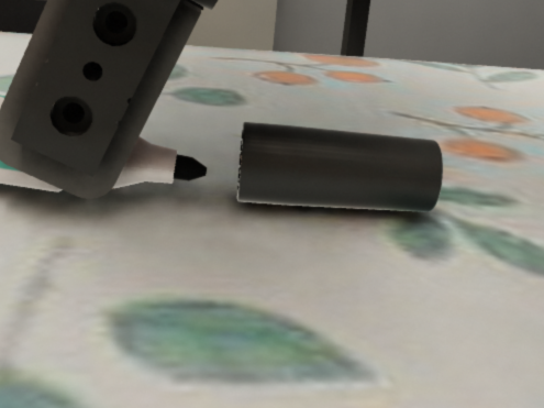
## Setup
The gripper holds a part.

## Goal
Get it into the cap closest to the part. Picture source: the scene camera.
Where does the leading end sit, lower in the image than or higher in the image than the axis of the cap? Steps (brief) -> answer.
Leading end at [206, 171], cap at [240, 161]
Gap along the axis ≈ 6.3 mm
Pushed straight in, it lands at [239, 174]
Its miss has a component of 12.5 px down in the image
Scale that way ≈ 5.24 px/mm
Offset = 12.5 / 5.24 = 2.4 mm
Final answer: Lower

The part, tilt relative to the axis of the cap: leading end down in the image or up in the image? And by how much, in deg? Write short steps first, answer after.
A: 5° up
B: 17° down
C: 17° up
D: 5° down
Leading end at [206, 171]
10 mm back along its center line: [153, 163]
If it were straight, that would be at [153, 167]
The difference has a component of 4.3 px up in the image
At about 5.28 px/mm, that's 4.3 / 5.28 = 0.8 mm
Its tail end leans asin(0.8 / 10) = 5° that way, so its leading end points down in the image
Final answer: D

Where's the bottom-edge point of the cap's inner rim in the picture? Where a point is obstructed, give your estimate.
[237, 195]

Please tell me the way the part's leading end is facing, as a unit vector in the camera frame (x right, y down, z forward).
[0.98, 0.16, 0.09]

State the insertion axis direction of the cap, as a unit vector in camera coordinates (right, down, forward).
[1.00, 0.08, 0.05]
